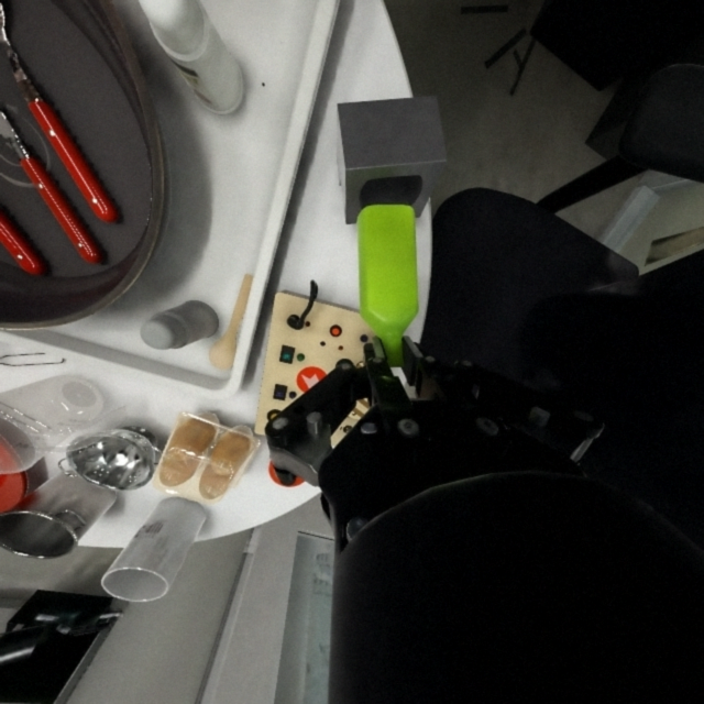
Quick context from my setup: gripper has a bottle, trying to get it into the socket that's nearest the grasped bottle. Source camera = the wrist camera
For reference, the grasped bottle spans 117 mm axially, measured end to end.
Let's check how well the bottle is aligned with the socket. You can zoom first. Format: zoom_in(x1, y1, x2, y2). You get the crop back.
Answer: zoom_in(220, 150, 490, 420)
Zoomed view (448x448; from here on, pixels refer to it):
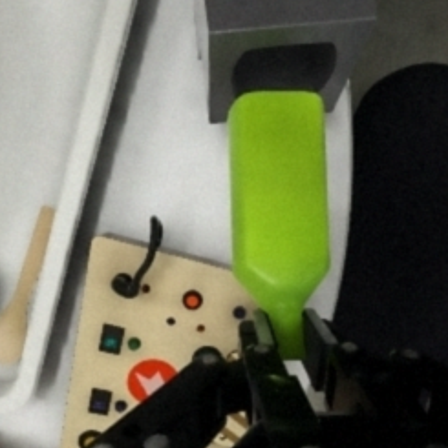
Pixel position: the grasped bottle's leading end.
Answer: (274, 113)
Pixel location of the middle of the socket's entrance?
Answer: (282, 75)
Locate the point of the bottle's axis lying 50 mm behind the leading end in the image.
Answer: (278, 215)
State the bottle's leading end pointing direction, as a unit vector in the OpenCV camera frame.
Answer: [-0.02, -1.00, 0.08]
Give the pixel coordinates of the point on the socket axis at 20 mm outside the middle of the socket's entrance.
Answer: (288, 115)
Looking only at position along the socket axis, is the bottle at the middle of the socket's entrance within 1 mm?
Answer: no
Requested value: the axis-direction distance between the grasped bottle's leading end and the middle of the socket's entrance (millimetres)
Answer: 16.3 mm
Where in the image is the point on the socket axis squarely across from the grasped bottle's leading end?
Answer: (287, 107)
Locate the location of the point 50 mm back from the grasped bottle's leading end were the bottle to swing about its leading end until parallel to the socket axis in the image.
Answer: (289, 214)
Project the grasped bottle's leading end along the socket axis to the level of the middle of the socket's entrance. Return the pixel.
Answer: (270, 82)
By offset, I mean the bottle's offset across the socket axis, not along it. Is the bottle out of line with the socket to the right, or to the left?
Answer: left
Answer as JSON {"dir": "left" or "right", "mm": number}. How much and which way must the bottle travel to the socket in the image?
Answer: {"dir": "right", "mm": 6.0}
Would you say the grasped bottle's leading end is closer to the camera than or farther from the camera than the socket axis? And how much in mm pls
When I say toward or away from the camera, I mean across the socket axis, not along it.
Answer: farther, 1.7 mm
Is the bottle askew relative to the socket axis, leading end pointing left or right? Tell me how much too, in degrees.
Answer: right, 5°
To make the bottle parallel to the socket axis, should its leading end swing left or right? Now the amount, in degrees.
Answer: left, 5°
